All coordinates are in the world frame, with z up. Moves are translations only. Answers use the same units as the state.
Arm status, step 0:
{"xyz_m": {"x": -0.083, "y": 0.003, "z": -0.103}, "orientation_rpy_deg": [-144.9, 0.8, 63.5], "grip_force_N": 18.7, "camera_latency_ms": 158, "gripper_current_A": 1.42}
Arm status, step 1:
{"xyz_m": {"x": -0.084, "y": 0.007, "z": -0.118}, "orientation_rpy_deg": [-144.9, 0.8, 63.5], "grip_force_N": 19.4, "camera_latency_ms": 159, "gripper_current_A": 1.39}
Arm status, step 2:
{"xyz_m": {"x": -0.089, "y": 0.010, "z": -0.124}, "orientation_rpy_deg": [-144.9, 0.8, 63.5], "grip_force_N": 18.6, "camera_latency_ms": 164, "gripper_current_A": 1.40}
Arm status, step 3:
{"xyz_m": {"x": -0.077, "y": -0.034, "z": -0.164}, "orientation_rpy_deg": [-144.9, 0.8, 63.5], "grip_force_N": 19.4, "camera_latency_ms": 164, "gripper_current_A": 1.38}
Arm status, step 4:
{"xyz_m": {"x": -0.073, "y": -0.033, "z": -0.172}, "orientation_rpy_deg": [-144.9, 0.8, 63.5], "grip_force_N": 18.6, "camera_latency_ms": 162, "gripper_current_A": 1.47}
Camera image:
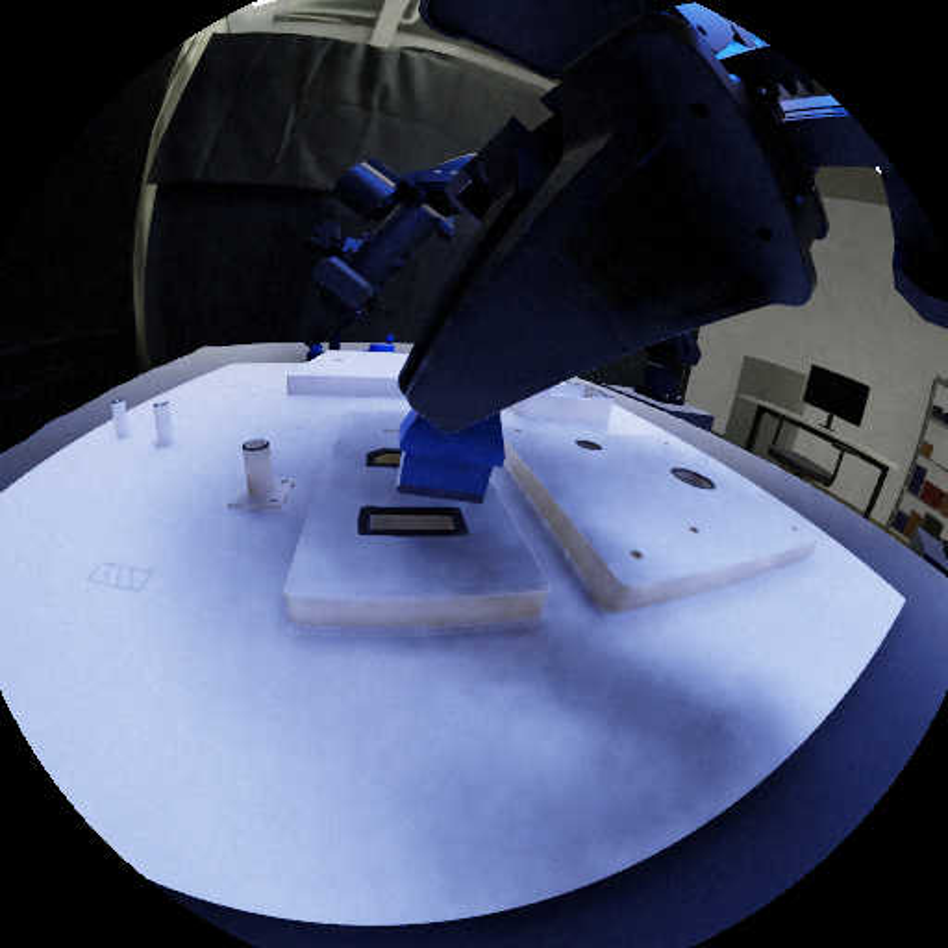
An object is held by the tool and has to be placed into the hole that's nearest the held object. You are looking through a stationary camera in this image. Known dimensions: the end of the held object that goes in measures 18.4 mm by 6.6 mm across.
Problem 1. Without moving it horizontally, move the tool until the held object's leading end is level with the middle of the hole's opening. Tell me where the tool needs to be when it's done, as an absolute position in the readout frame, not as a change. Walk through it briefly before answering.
Now at {"x": -0.073, "y": -0.033, "z": -0.172}
Move by {"x": 0.000, "y": 0.000, "z": -0.008}
x: -0.073 + 0.000 = -0.073
y: -0.033 + 0.000 = -0.033
z: -0.172 - 0.008 = -0.180
=> {"x": -0.073, "y": -0.033, "z": -0.180}
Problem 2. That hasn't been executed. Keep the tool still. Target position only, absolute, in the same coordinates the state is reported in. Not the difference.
{"x": -0.073, "y": -0.033, "z": -0.172}
